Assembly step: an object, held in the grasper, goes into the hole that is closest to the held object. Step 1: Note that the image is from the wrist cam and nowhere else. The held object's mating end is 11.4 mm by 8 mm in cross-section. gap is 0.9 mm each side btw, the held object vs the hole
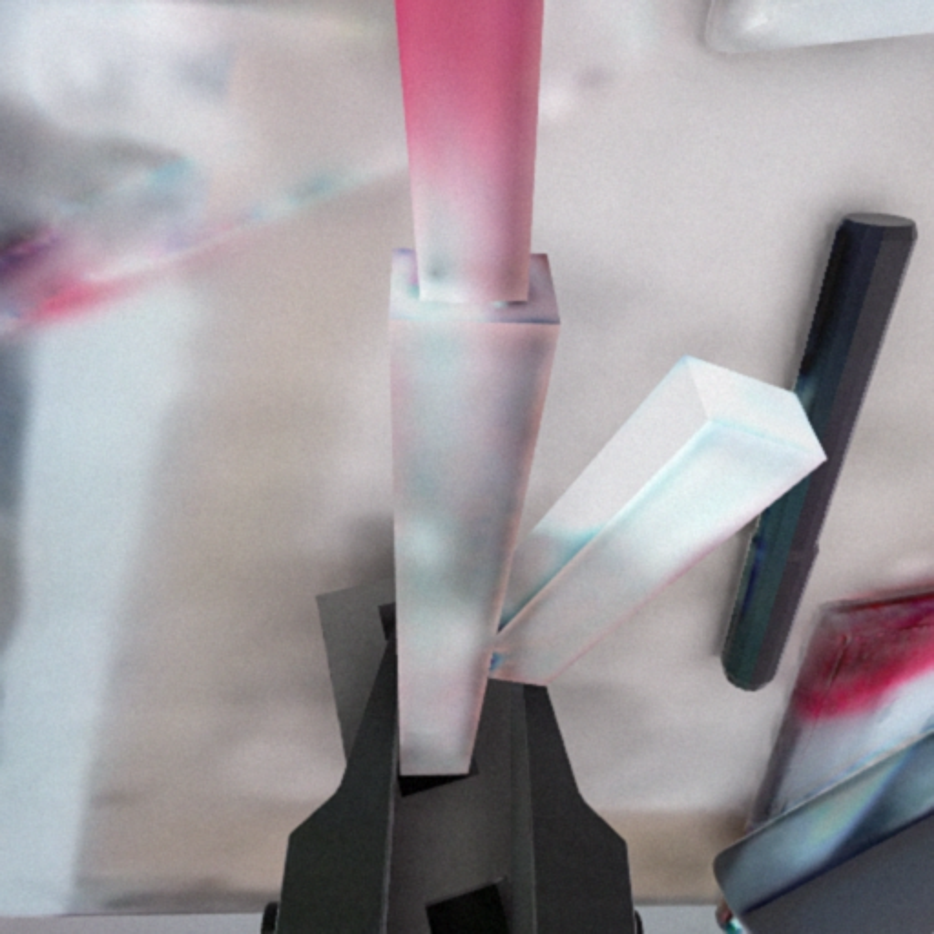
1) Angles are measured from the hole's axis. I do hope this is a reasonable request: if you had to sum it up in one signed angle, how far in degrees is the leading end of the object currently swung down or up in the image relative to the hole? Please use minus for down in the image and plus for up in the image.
-7°
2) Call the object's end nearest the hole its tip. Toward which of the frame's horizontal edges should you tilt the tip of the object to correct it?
Toward the top edge
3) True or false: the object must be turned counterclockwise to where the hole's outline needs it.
True
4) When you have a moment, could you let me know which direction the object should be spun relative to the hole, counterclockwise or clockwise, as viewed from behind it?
Counterclockwise
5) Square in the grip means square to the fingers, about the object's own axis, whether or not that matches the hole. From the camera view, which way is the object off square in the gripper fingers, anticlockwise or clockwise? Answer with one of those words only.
anticlockwise
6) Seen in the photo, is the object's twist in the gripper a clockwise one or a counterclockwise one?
It's a counterclockwise twist.
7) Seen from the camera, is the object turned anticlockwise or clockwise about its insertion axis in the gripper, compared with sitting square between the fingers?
Anticlockwise
